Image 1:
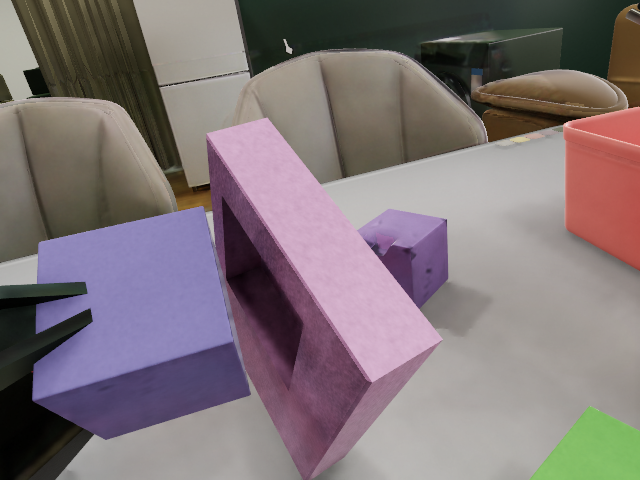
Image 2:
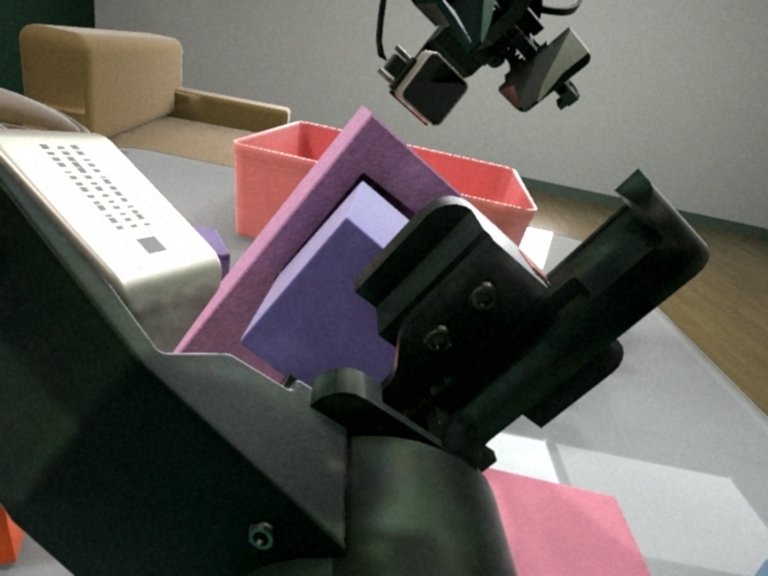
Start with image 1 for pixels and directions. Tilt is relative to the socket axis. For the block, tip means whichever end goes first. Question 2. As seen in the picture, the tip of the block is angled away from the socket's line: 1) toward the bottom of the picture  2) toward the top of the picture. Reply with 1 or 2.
1
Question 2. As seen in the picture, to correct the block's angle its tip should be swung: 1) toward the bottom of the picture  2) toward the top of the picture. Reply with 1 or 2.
2
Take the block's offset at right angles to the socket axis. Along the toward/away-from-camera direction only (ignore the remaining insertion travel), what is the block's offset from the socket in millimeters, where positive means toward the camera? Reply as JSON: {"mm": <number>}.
{"mm": -2}
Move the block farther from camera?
No
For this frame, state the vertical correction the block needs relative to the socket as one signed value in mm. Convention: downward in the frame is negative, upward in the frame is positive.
-2 mm
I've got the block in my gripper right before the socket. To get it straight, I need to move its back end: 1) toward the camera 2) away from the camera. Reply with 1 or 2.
1
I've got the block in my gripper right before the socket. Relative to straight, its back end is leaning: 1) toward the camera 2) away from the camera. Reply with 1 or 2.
2
